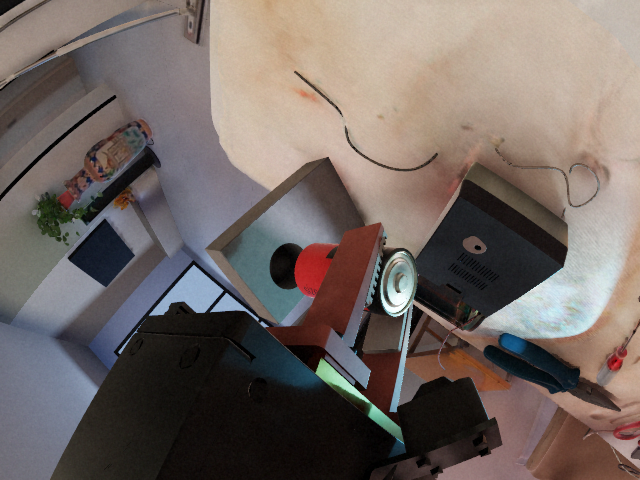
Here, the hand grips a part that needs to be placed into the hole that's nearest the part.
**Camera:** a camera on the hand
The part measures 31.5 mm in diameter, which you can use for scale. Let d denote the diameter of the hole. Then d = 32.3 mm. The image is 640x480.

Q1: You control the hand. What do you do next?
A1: Shift the part 9 mm further from the camera. Then push it straight in.
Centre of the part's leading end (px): (316, 270)
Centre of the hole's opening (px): (289, 266)
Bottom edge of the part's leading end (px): (312, 297)
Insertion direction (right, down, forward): [-0.64, -0.02, 0.77]
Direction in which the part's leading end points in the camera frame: [-0.66, -0.03, 0.75]
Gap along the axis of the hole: 40 mm
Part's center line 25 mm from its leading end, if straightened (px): (347, 274)
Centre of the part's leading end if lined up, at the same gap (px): (328, 272)
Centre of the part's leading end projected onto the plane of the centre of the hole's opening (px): (278, 264)
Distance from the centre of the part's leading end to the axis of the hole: 9 mm
